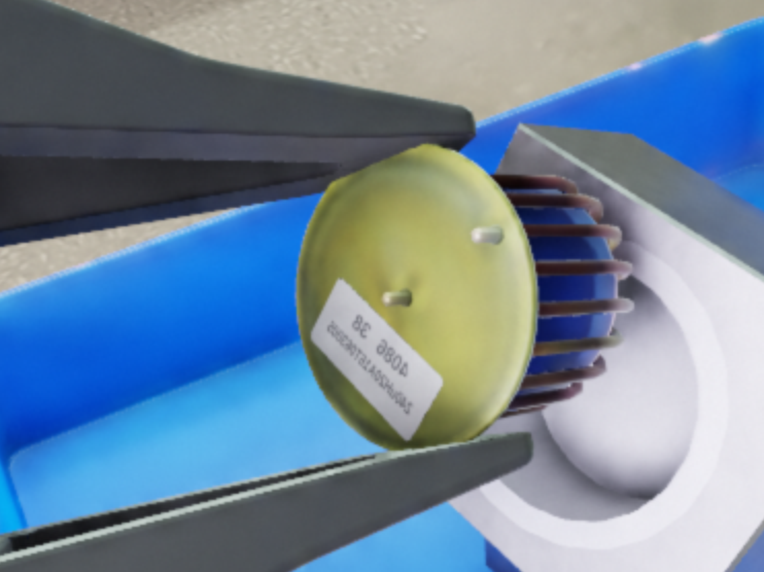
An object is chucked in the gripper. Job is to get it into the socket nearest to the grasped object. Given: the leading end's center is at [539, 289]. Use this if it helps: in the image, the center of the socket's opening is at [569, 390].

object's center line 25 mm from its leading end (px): [409, 300]
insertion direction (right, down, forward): [0.76, -0.08, 0.65]
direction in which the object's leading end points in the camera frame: [0.78, -0.09, 0.62]
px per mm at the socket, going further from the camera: 6.8
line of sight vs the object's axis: 35.4°
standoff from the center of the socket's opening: 2.3 mm
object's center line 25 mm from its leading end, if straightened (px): [414, 297]
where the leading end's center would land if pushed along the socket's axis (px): [549, 289]
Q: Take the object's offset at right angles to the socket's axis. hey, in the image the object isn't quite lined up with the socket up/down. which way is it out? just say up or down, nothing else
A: up
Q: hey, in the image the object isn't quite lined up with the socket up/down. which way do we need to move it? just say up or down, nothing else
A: down
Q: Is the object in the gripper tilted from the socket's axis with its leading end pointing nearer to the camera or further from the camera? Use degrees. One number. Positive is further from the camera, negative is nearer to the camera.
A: -1.7
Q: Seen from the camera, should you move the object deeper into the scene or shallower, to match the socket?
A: Shallower
